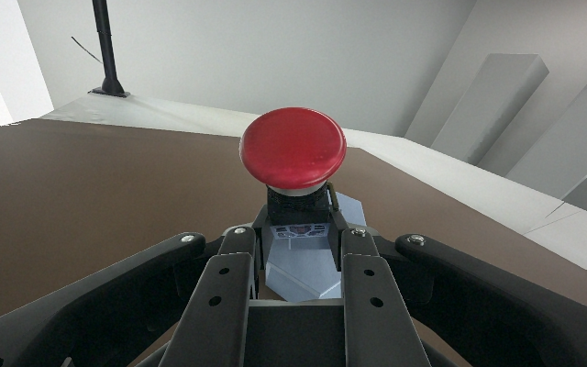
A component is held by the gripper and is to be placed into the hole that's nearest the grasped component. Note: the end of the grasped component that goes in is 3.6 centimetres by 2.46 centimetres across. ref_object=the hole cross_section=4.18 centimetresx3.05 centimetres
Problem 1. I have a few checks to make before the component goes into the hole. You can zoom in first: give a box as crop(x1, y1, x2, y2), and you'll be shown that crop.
crop(210, 80, 420, 290)
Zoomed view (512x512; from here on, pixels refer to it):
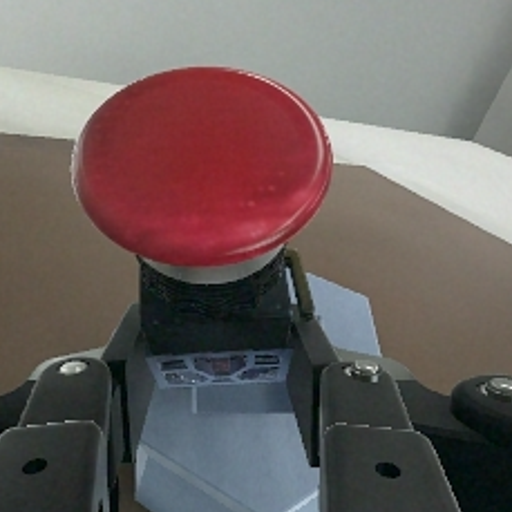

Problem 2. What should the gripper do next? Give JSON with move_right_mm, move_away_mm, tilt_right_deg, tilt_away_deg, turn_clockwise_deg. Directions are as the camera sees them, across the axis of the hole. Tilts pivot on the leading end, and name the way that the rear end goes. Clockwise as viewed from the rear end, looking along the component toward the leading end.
{"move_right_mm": 11.1, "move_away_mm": -1.0, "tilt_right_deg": 1, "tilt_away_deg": 1, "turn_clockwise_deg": 2}

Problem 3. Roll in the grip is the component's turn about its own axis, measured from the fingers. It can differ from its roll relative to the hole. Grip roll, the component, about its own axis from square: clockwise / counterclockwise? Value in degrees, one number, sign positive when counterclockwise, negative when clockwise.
2
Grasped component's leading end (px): [219, 347]
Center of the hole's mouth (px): [258, 361]
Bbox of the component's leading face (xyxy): [158, 308, 286, 390]
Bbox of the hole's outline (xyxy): [188, 314, 337, 414]
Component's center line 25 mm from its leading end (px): [214, 307]
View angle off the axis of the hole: 22 deg
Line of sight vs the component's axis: 23 deg
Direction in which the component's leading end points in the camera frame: [0.09, 0.56, 0.82]
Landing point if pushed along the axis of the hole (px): [221, 358]
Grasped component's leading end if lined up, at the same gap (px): [259, 350]
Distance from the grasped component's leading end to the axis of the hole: 11.2 mm
